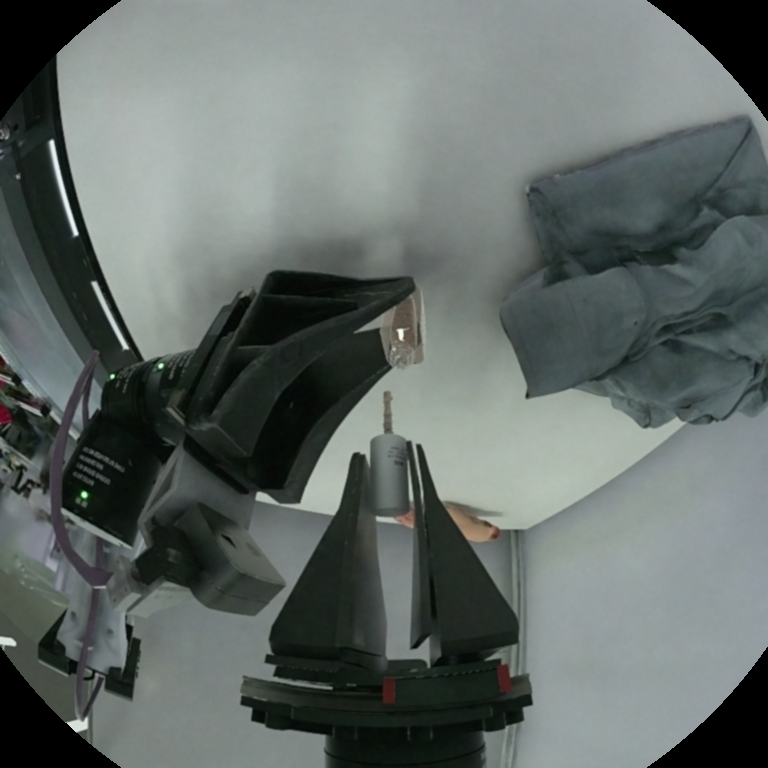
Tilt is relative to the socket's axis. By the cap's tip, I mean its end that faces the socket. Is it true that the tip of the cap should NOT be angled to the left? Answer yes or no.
yes
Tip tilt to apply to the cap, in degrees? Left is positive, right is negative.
-5°
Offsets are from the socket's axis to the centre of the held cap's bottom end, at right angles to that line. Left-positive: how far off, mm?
5.3 mm
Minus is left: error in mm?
-5.3 mm
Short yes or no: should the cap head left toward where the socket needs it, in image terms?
No
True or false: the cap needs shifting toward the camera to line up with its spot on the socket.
True
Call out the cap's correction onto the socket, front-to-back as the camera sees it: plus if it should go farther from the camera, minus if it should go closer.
-2.5 mm
